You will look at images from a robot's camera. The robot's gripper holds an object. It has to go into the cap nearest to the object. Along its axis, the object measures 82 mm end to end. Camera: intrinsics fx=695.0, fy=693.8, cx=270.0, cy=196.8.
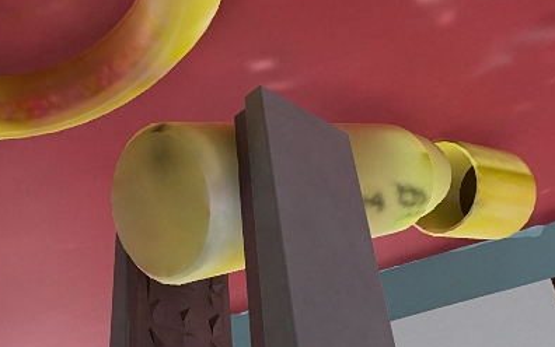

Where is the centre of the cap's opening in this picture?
(439, 187)

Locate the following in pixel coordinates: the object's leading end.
(417, 174)

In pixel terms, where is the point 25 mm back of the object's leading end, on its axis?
(362, 181)

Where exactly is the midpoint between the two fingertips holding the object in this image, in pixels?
(230, 167)

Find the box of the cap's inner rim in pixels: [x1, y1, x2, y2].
[405, 144, 477, 230]

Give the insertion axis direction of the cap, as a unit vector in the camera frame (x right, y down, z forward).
[0.76, 0.07, 0.65]

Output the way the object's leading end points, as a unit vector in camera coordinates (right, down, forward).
[0.63, -0.08, 0.78]

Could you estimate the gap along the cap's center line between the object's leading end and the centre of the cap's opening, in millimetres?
8 mm

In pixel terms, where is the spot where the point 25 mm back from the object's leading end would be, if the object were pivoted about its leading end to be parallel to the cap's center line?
(345, 163)

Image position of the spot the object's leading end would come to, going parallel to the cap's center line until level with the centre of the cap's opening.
(439, 178)

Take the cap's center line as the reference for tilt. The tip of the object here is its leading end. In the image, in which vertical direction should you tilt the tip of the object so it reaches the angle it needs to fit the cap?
Down

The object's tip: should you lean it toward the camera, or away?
toward

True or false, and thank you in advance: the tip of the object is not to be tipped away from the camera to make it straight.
True

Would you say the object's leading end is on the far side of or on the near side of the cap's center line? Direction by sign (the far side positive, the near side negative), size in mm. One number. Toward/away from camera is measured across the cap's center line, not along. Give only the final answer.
1
